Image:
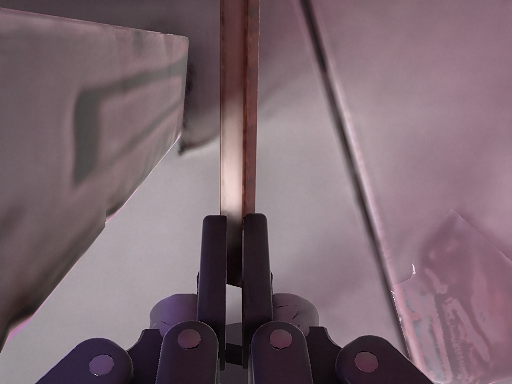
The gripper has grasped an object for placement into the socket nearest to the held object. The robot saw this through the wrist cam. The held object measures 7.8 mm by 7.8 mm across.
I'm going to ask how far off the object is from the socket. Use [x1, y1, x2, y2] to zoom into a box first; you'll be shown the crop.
[50, 104, 330, 384]
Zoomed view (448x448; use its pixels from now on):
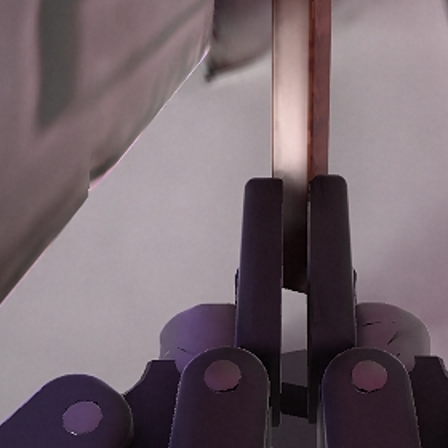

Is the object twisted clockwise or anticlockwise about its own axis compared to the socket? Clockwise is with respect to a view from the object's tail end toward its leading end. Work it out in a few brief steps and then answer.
Across its leading end, its midline runs from x=280, y=277 to x=318, y=286
Matched to the socket, that would run from x=278, y=281 to x=320, y=282
So it's rolled about 22° clockwise
Answer: Clockwise

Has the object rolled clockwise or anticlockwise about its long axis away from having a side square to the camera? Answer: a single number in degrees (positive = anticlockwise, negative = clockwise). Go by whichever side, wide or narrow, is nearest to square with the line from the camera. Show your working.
Across its leading end, its midline runs from x=280, y=277 to x=318, y=286
Square to the camera, that would run from x=278, y=281 to x=320, y=282
So it's rolled about 26° clockwise
Answer: -26

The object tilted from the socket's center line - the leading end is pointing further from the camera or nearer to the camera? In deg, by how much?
Nearer, 8 degrees

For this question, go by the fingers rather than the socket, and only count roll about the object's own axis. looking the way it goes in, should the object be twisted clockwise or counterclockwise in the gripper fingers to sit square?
counterclockwise

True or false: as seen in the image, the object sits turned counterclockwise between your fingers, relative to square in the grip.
False

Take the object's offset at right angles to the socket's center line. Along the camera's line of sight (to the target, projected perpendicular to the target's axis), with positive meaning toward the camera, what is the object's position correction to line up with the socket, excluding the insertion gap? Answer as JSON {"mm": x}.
{"mm": -3.7}

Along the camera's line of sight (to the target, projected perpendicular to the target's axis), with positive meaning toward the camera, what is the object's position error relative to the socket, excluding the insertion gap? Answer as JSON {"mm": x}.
{"mm": 3.7}

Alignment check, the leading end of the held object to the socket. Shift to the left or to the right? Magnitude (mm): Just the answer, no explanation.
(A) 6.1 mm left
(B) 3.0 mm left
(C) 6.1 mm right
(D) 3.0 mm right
C

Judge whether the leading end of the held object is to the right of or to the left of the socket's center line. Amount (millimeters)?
Left, 6.1 mm
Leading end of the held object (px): x=299, y=282
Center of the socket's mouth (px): x=298, y=400
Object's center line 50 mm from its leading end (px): x=301, y=17
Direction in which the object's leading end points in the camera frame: [-0.02, 0.93, 0.36]
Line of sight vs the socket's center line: 45 degrees
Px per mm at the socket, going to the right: 4.9
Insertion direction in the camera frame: [-0.22, 0.84, 0.50]
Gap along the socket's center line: 32.7 mm
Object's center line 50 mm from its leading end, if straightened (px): x=363, y=40
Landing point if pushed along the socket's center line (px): x=266, y=405
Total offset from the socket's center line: 7.2 mm
